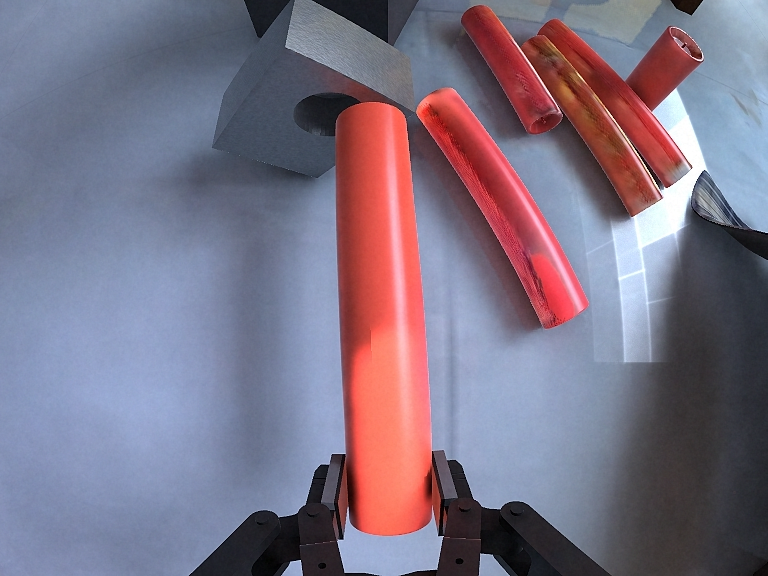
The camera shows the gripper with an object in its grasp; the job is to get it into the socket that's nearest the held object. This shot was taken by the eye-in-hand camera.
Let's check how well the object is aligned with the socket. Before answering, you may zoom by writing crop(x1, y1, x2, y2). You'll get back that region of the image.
crop(190, 30, 590, 430)
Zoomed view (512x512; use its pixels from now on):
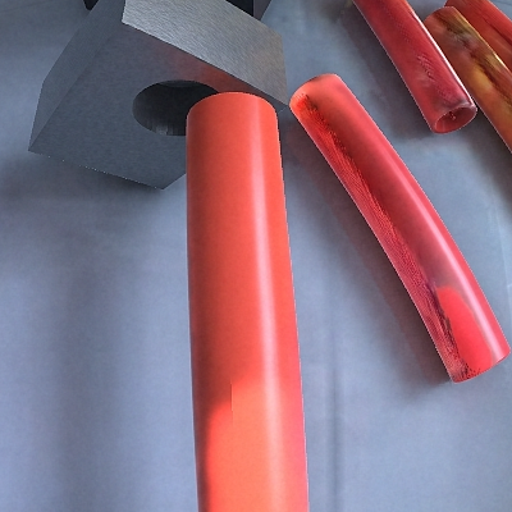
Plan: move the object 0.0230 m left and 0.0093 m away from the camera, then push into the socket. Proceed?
Yes. It's already straight, so go ahead.
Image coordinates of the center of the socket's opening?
[179, 109]
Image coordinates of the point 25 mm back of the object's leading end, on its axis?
[233, 167]
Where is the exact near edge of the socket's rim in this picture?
[177, 79]
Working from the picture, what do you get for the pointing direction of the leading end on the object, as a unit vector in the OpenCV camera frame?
[-0.04, -0.98, 0.19]
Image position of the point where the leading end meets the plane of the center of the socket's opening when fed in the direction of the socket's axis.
[231, 97]
